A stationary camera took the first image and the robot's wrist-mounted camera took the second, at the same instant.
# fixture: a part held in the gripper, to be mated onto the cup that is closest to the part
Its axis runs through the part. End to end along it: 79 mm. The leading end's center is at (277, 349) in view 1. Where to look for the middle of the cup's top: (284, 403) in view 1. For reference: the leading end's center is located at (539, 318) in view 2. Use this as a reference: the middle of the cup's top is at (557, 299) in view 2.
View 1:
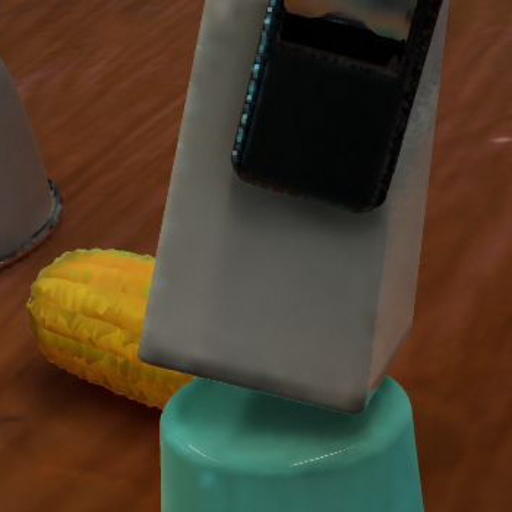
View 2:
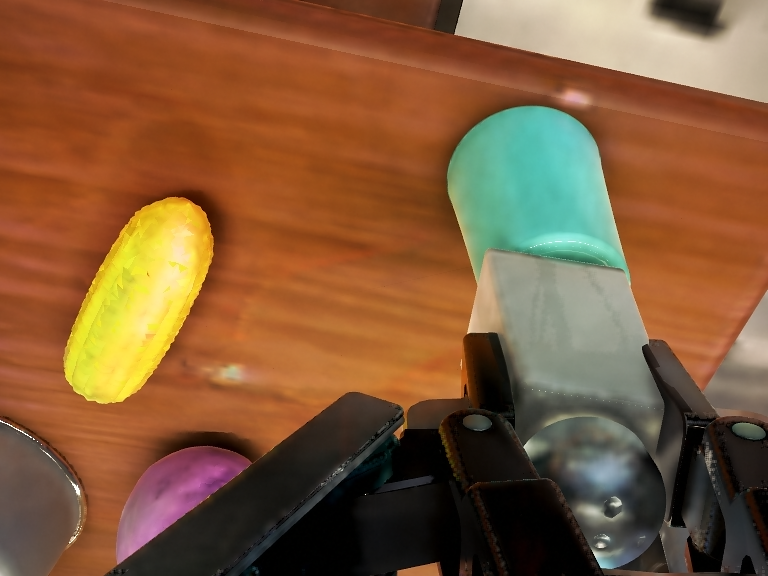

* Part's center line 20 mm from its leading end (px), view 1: (296, 227)
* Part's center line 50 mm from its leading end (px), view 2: (571, 435)
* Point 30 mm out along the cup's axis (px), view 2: (579, 378)
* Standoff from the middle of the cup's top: 7 mm
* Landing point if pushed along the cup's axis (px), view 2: (535, 302)
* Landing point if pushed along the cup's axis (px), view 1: (280, 387)
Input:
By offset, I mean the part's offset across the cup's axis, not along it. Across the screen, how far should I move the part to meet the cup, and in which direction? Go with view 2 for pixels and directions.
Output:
6 mm to the right
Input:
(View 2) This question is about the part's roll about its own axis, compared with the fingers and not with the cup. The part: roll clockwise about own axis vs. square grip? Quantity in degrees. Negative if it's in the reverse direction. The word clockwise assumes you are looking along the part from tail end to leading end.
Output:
8
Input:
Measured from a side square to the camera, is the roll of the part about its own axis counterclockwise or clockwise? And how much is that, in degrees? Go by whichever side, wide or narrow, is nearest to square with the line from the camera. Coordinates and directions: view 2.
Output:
Clockwise, 27°
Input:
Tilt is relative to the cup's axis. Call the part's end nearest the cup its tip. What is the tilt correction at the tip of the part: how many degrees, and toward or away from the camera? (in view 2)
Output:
12° toward the camera
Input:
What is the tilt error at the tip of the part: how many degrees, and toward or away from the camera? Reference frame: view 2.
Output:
12° away from the camera
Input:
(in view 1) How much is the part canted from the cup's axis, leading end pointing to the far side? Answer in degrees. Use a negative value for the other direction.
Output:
-1
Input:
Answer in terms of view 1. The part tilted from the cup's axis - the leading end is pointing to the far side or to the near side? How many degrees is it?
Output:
Near side, 1°
